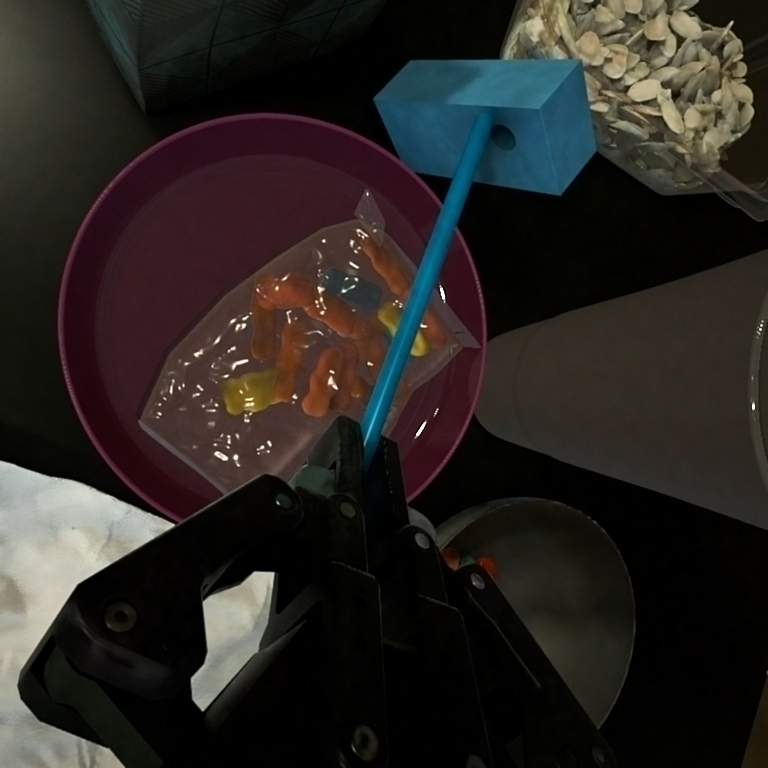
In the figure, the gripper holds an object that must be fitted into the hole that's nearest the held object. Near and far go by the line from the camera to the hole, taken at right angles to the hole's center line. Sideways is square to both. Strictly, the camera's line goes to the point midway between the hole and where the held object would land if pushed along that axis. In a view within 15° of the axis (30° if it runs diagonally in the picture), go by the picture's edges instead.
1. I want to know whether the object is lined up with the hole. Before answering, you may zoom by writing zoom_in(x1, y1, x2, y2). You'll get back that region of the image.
zoom_in(400, 30, 560, 190)
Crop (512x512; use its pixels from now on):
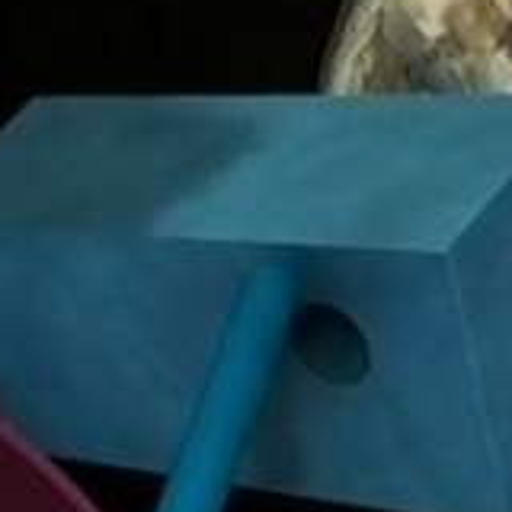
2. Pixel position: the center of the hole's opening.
(329, 344)
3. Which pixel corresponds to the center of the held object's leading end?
(273, 282)
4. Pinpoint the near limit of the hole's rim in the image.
(352, 320)
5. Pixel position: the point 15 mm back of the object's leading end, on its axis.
(238, 377)
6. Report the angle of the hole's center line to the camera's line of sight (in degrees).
51.6°
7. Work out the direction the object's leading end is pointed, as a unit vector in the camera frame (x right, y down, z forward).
[0.33, -0.89, 0.31]
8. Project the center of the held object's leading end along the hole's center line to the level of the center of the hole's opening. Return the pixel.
(287, 266)
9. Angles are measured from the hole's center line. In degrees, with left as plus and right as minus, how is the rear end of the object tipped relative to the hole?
-17.2°
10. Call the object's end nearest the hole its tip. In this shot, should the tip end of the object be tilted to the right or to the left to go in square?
It should be tilted to the right.
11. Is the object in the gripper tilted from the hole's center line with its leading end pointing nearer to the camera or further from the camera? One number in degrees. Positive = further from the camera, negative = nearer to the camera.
+7.1
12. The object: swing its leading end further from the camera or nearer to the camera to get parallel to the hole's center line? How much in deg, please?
Nearer, 7.1°
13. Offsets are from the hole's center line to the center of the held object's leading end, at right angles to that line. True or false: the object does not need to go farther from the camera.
False
